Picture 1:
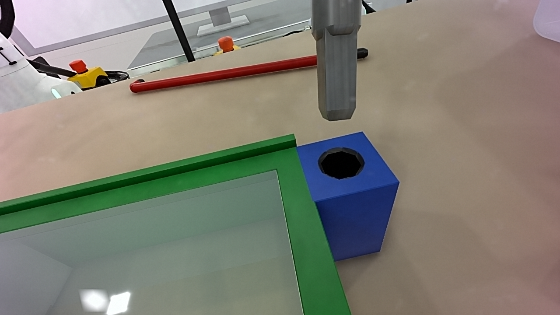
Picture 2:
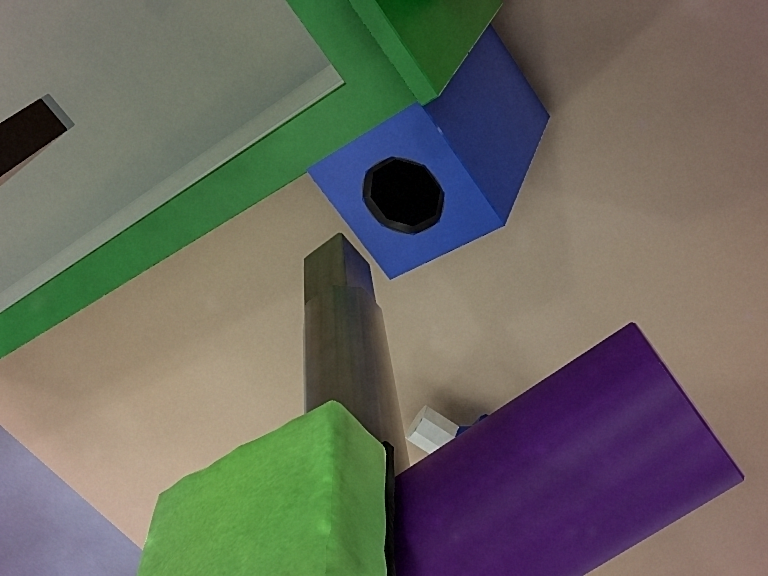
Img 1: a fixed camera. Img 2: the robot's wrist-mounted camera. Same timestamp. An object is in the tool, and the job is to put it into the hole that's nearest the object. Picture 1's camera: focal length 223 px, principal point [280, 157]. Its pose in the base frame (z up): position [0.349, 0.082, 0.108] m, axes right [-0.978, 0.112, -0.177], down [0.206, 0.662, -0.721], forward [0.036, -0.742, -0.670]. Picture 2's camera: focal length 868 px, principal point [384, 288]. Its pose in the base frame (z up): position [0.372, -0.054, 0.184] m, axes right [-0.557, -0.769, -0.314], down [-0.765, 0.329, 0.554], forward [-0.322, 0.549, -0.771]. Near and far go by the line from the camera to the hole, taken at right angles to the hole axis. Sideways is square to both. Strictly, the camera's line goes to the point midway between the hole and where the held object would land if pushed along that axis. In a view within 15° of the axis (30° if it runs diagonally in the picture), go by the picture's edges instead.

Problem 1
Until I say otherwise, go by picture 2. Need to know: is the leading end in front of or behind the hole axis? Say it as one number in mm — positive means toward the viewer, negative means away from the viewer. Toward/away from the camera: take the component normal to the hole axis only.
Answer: -2.7
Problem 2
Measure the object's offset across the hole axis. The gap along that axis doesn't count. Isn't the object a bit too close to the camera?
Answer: No
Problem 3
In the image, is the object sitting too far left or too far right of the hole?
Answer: Left
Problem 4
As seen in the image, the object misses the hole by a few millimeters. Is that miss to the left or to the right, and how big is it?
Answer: To the left, 4.2 mm
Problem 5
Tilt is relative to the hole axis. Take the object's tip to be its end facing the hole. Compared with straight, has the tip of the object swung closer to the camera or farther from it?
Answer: farther
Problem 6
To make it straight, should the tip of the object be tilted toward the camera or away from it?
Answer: The tip should be tilted 19° toward the camera.
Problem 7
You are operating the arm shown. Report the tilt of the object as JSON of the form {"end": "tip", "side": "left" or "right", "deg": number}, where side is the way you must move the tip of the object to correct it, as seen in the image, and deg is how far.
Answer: {"end": "tip", "side": "right", "deg": 16}
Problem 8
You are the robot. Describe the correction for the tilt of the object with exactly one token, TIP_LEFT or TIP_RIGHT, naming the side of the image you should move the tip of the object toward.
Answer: TIP_RIGHT
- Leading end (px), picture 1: [336, 118]
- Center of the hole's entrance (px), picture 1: [340, 162]
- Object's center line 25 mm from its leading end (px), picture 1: [335, 15]
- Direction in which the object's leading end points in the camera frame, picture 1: [0.09, 0.95, 0.31]
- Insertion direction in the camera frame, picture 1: [0.18, 0.72, 0.67]
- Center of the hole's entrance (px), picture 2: [402, 196]
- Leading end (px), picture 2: [335, 255]
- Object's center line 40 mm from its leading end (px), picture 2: [348, 389]
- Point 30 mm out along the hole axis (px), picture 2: [346, 286]
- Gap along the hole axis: 21.7 mm
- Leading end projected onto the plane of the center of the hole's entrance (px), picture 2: [377, 194]
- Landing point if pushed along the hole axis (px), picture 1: [336, 171]
